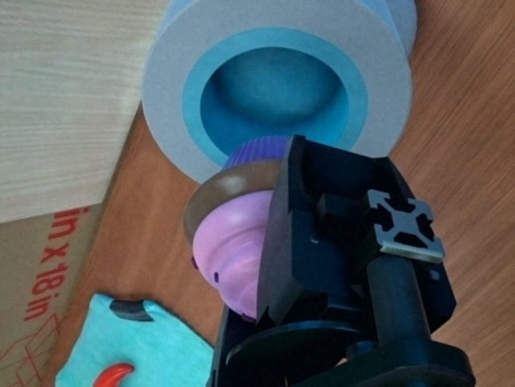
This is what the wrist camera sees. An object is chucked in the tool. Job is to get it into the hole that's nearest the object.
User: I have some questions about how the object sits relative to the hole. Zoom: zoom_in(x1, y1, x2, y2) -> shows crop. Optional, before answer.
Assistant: zoom_in(180, 0, 460, 280)
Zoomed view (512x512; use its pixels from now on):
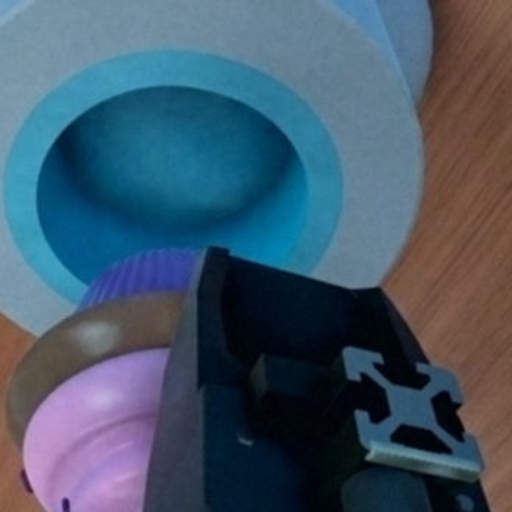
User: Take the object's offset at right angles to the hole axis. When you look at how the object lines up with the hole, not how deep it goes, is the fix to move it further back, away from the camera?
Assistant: No
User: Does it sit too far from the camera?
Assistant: Yes.
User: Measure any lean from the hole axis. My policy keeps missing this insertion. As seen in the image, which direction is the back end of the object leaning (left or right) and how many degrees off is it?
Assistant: Right, 3 degrees
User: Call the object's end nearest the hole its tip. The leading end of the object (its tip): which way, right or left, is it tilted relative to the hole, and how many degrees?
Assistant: Left, 3°
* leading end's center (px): [170, 312]
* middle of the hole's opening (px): [172, 212]
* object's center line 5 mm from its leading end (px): [171, 333]
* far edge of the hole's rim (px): [169, 311]
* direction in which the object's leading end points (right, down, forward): [-0.02, -0.73, 0.68]
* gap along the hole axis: 27 mm
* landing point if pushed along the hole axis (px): [172, 216]
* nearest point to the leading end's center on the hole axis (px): [169, 308]
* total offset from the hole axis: 1 mm
